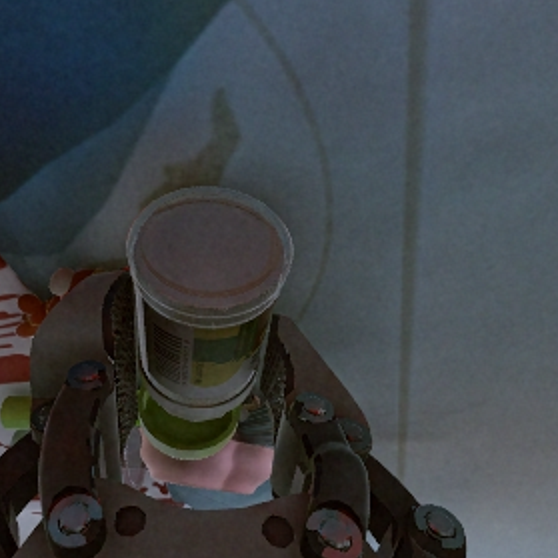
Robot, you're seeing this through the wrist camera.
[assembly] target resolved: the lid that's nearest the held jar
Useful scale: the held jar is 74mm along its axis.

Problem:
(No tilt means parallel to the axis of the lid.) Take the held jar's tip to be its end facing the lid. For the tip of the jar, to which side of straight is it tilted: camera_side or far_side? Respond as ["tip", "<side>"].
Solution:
["tip", "far_side"]

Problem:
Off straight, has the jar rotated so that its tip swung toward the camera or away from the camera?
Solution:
Away from the camera

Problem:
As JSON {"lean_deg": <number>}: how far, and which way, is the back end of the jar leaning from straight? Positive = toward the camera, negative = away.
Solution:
{"lean_deg": 6}

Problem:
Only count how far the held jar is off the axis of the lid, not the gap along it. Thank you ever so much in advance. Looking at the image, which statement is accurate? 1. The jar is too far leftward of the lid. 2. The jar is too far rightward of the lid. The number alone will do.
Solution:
2

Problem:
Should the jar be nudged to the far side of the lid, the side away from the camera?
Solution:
Yes
